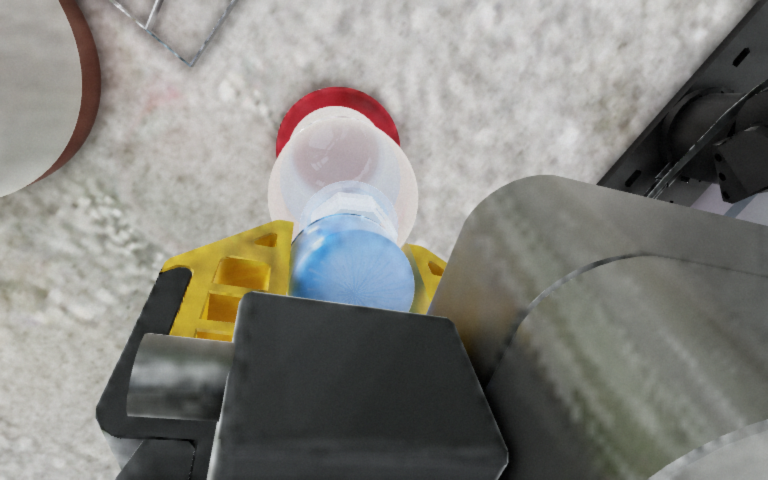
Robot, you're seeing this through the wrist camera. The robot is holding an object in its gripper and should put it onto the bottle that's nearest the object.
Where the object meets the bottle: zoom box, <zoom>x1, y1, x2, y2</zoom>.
<zoom>250, 170, 430, 350</zoom>
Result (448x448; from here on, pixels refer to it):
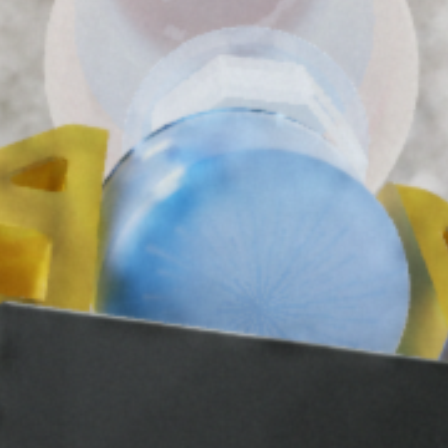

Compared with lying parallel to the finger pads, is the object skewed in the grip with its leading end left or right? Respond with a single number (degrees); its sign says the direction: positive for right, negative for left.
0

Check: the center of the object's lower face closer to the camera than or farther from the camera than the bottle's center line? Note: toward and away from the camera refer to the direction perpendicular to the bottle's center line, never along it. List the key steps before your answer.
Leading end at (231, 247), bottle at (254, 194)
Gap along the axis ≈ 6.0 mm
Pushed straight on, it lands at (229, 229)
Its miss has a component of 31.2 px farther from the camera
Scale that way ≈ 8.19 px/mm
Offset = 31.2 / 8.19 = 3.8 mm
Final answer: farther

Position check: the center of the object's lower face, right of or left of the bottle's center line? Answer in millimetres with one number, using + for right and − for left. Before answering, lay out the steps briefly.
Leading end at (231, 247), bottle at (254, 194)
Gap along the axis ≈ 6.0 mm
Pushed straight on, it lands at (229, 229)
Its miss has a component of 29.4 px left
Scale that way ≈ 8.7 px/mm
Offset = 29.4 / 8.7 = 3.4 mm
Final answer: -3.4

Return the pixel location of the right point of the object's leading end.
(371, 223)

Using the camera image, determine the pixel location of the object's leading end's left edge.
(84, 273)

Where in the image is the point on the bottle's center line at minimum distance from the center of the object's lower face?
(257, 211)
